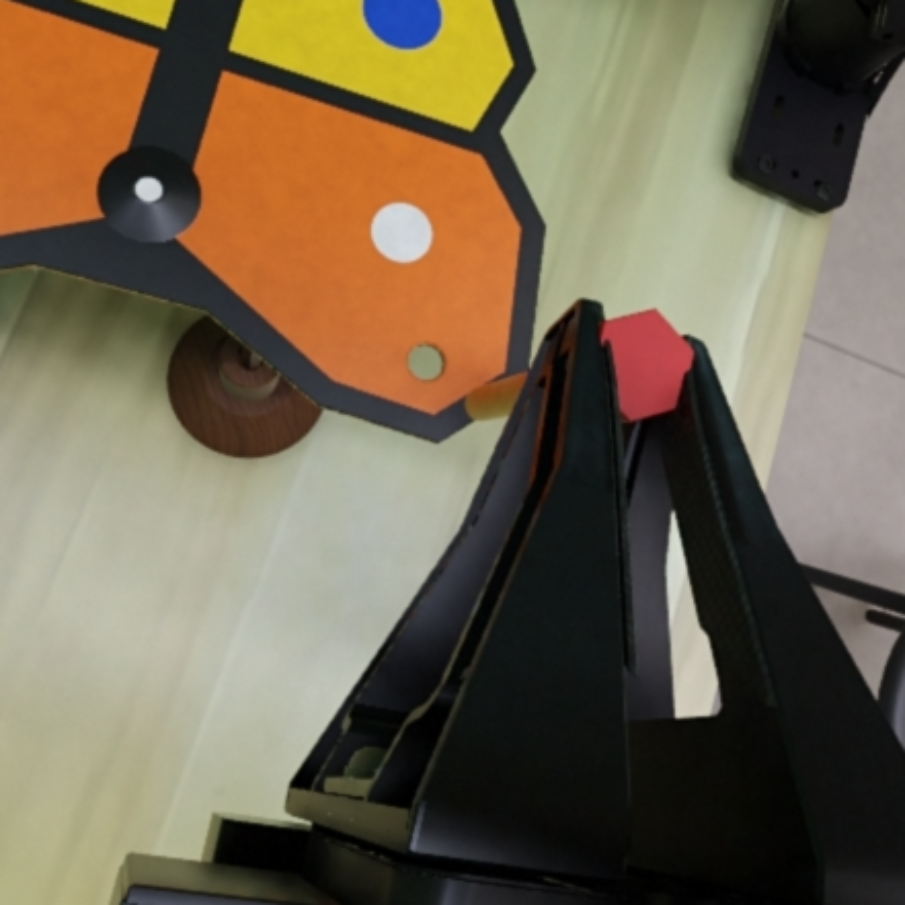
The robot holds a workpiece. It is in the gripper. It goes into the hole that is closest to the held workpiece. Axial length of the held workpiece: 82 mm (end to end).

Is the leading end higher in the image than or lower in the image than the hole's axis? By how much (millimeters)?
lower, 14.9 mm

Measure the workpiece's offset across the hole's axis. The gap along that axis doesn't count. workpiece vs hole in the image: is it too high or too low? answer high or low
low

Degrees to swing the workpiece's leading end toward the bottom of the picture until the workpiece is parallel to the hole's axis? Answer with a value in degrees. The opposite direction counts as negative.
4

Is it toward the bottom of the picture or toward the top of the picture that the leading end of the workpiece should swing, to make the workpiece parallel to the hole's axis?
down

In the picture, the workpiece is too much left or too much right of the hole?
Too much right

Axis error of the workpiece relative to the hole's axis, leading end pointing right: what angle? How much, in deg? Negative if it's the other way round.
-3

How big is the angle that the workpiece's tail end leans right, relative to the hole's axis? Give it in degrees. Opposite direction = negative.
3

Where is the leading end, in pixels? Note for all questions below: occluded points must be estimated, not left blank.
[479, 404]

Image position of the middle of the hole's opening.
[426, 361]

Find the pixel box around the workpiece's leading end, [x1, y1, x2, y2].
[463, 387, 496, 421]

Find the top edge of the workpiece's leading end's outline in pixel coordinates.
[480, 387]

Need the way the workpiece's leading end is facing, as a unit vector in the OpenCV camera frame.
[-0.30, 0.06, 0.95]

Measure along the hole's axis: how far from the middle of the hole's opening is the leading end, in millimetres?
28.1 mm

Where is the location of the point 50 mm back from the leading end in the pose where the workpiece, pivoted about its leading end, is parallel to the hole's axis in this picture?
[549, 365]

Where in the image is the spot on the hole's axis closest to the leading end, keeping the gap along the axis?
[449, 339]

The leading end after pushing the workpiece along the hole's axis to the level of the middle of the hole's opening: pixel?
[453, 419]

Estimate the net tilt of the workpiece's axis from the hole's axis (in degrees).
5°
